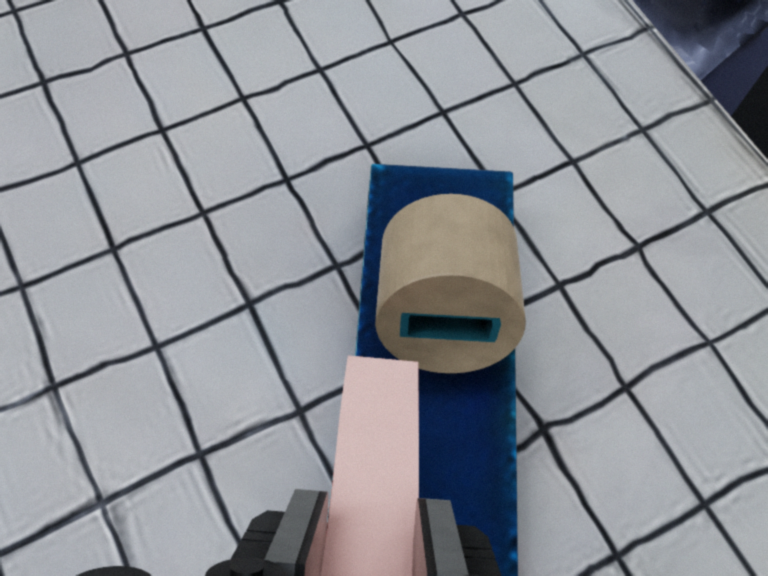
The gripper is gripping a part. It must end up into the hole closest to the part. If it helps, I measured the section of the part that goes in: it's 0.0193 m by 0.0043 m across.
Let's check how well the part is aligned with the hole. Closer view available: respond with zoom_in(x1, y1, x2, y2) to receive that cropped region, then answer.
zoom_in(200, 176, 600, 576)
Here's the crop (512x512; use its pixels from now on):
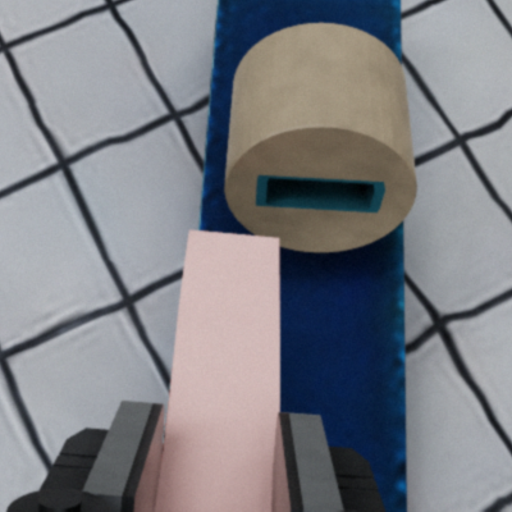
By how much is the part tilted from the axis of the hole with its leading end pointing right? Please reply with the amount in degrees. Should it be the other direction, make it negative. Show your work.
Leading end at [234, 238]
50 mm back along its center line: [217, 458]
If it were straight, that would be at [217, 468]
The difference has a component of 0.5 px right
At about 5.89 px/mm, that's 0.5 / 5.89 = 0.1 mm
Its tail end leans asin(0.1 / 50) = 0° that way
So: 0
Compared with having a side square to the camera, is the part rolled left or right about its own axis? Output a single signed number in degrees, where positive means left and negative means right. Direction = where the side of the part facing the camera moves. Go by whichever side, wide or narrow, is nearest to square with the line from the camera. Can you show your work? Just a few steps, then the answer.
Across its leading end, its midline runs from [189, 235] to [279, 242]
Square to the camera, that would run from [189, 235] to [279, 242]
So it's rolled about 0°
So: 0
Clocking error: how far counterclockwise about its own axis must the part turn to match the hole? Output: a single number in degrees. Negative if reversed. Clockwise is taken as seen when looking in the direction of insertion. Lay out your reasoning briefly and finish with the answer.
Across its leading end, its midline runs from [189, 235] to [279, 242]
Matched to the hole, that would run from [189, 236] to [279, 241]
So it's rolled about 1° clockwise
So: 1
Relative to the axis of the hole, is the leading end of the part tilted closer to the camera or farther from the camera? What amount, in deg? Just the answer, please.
Farther, 4 deg
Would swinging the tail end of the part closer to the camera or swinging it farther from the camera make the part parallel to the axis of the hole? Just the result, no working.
Farther
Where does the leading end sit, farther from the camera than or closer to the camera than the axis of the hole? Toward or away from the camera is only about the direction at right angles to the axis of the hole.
Closer
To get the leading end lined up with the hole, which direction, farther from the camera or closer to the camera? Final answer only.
Farther
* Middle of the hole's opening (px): [319, 194]
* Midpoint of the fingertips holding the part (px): [215, 485]
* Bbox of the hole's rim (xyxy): [265, 177, 375, 210]
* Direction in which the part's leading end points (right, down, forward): [0.05, -0.66, 0.75]
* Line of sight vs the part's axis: 48 deg
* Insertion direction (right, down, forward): [0.06, -0.71, 0.70]
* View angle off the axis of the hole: 48 deg
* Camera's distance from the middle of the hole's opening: 21.3 cm
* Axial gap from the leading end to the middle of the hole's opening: 18.1 mm
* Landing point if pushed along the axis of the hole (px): [238, 174]
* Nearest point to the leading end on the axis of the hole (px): [320, 258]
